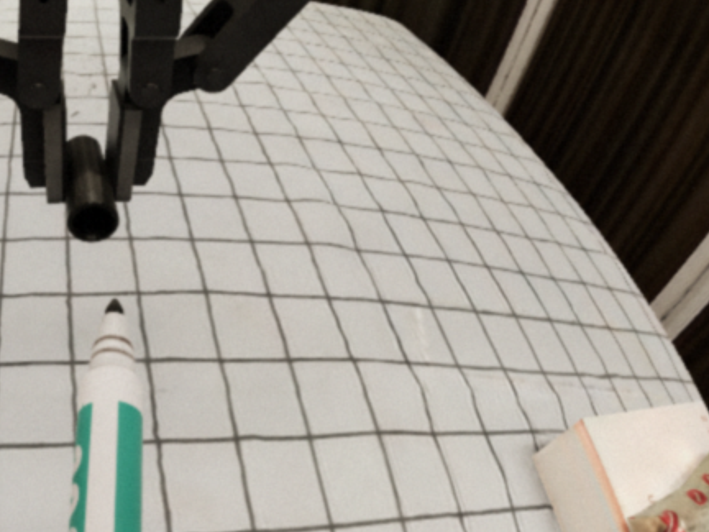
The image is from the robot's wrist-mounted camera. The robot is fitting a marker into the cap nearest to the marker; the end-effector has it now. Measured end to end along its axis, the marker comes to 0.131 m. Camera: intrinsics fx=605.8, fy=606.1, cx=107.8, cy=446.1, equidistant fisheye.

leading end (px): (115, 299)
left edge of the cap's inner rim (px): (72, 227)
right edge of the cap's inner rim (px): (114, 220)
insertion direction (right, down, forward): [-0.11, -0.86, 0.50]
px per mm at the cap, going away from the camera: 2.5
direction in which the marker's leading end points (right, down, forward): [0.04, -0.86, 0.51]
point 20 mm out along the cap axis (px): (100, 267)
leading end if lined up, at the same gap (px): (102, 281)
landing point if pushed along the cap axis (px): (105, 241)

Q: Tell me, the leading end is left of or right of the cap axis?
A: right

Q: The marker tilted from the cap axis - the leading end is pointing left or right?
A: right

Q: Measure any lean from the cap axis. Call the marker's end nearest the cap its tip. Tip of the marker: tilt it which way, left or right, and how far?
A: 8° to the left

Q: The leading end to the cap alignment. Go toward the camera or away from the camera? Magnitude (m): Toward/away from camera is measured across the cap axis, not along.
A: 0.008 m toward
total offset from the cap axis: 0.009 m
